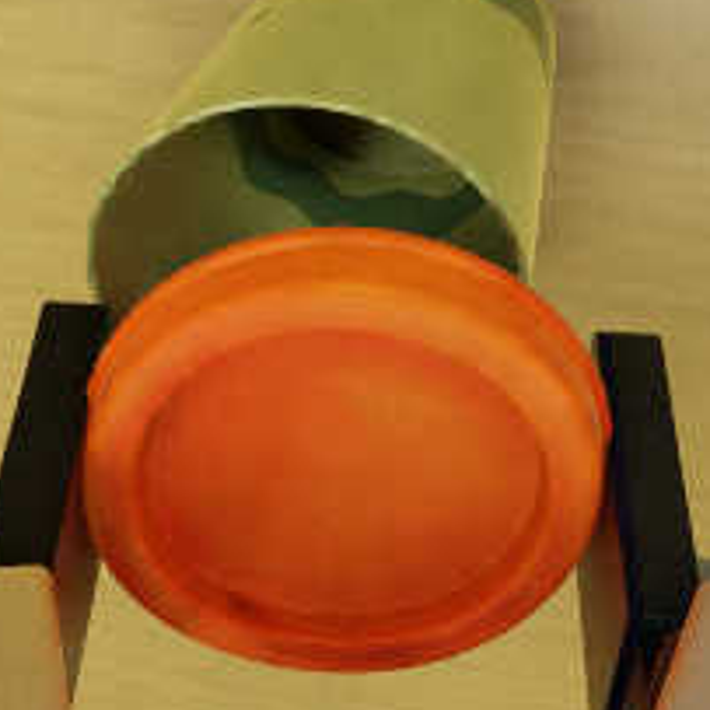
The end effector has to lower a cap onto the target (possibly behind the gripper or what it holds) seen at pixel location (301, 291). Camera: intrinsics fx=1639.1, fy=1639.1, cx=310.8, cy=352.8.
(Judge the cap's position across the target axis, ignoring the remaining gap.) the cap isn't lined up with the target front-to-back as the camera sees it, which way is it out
back, away from the camera

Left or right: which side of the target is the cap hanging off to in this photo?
right

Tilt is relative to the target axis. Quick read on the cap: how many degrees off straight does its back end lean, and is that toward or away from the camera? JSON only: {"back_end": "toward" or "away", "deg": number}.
{"back_end": "toward", "deg": 5.9}

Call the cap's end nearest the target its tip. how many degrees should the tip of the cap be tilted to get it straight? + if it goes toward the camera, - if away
+5.9°

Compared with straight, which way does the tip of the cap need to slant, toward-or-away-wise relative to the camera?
Toward the camera

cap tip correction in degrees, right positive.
5.4

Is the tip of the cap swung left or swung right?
It's swung left.
